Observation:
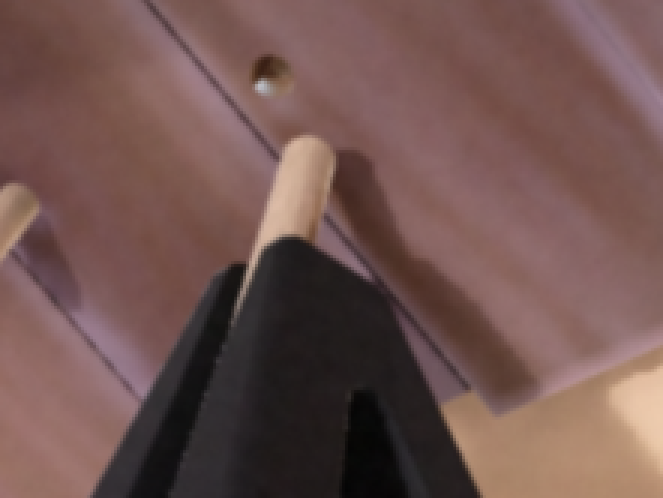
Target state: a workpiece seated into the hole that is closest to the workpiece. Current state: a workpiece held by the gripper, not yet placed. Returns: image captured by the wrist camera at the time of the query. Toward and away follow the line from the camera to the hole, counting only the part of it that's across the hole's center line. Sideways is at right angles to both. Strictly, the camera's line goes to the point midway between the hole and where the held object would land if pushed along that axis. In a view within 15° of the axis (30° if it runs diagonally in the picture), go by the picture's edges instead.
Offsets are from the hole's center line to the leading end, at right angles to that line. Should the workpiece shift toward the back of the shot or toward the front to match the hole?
Toward the front

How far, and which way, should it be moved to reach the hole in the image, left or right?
8 mm left

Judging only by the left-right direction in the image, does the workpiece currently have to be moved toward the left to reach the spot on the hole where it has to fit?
Yes

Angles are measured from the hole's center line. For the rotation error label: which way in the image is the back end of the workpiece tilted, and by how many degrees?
Right, 6.3°

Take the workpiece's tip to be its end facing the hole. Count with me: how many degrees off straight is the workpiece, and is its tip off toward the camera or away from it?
7.0 degrees, toward the camera.
